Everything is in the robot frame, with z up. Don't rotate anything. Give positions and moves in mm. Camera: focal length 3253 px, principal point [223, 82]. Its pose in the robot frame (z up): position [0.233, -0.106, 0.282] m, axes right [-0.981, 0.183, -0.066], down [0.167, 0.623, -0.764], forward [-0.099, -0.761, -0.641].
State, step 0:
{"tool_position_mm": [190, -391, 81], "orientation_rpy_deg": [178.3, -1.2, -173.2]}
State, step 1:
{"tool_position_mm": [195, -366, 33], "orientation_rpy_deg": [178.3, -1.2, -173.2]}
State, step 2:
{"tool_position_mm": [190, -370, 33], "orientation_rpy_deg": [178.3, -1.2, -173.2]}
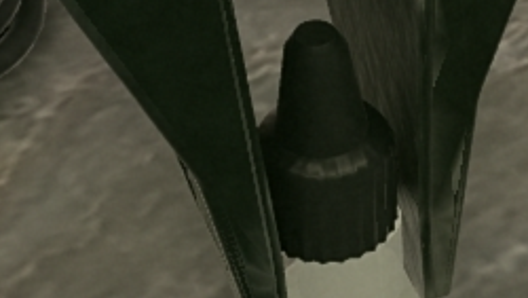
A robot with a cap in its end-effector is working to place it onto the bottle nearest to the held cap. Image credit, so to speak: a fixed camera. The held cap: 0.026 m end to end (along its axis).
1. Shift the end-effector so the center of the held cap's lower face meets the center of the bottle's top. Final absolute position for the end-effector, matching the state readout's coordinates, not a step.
[188, -370, 32]
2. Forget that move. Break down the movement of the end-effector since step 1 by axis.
[-5, -4, 0]
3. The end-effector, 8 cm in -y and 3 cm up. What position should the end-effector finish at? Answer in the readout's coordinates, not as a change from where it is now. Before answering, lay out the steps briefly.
Now at [190, -370, 33]
Move by [0, -80, 30]
x: 190 + 0 = 190
y: -370 - 80 = -450
z: 33 + 30 = 63
=> [190, -450, 63]
